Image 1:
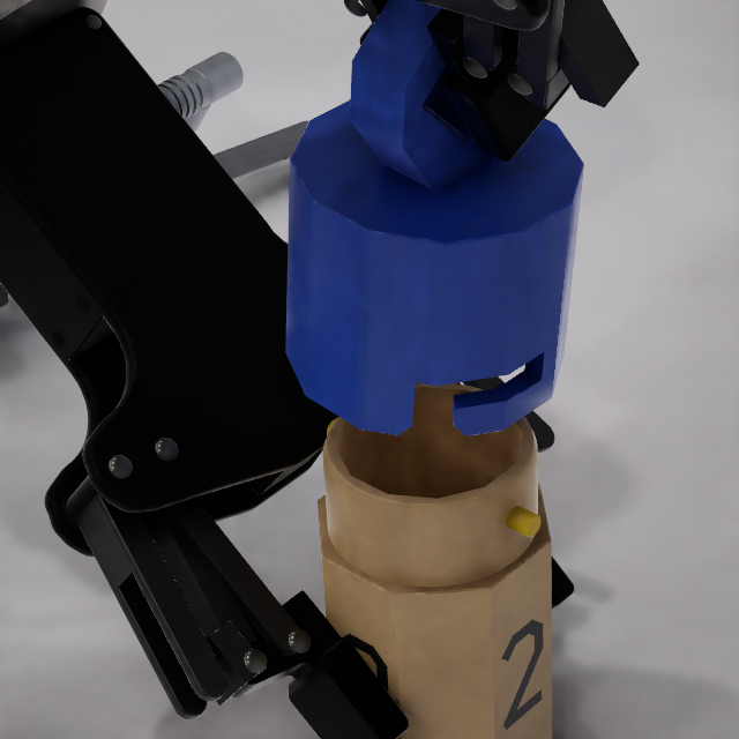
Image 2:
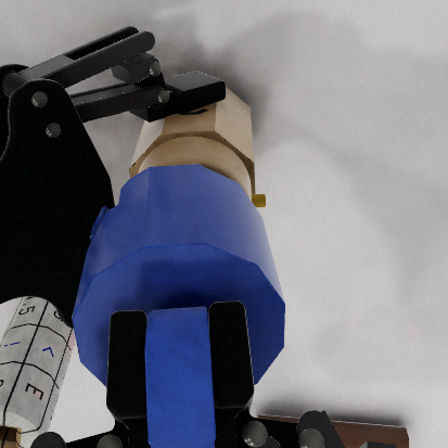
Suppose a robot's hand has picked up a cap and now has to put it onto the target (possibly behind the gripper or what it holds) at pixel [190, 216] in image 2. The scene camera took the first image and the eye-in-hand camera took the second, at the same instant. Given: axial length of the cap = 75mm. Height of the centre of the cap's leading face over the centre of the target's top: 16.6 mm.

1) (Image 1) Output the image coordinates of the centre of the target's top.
x=429, y=440
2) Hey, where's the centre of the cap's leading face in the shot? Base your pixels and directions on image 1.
x=425, y=355
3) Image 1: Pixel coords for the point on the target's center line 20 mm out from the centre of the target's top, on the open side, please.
x=426, y=349
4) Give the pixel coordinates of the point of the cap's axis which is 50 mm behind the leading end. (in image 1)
x=440, y=114
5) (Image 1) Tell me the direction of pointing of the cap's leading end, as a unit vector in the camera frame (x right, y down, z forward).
[-0.04, 0.80, 0.60]
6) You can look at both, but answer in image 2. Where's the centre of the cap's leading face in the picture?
x=179, y=240
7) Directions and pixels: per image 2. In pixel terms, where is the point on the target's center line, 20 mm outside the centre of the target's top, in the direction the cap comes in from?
x=187, y=253
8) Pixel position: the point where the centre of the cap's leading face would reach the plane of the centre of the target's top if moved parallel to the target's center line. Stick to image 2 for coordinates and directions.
x=182, y=211
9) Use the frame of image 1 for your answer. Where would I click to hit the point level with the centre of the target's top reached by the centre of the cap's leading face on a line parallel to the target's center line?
x=427, y=430
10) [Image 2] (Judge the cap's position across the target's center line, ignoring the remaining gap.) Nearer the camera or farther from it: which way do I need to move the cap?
Farther from it.
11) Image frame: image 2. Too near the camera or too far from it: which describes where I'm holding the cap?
Too near the camera.
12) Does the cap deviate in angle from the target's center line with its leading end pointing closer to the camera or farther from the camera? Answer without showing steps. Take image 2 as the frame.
farther
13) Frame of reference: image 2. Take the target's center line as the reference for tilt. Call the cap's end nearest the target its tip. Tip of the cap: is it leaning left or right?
Left.
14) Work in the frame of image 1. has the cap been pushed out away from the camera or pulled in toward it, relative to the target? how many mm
pushed out away from the camera, 3.1 mm
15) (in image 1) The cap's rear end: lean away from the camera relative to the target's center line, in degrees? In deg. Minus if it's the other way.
-1.7
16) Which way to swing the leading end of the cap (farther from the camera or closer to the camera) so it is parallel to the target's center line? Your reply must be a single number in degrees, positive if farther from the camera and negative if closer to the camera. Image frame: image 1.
-1.7
